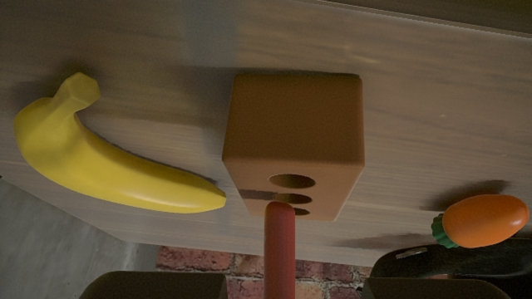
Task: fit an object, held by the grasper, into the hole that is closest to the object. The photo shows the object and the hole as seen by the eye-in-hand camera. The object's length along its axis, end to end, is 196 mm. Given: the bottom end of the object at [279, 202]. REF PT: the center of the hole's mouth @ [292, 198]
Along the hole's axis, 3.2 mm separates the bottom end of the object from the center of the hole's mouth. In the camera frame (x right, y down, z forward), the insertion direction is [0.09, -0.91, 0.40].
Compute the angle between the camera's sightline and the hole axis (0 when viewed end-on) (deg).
75 degrees
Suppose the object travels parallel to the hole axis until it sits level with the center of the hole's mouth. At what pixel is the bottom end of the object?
[280, 196]
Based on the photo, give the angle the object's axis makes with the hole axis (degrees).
2 degrees
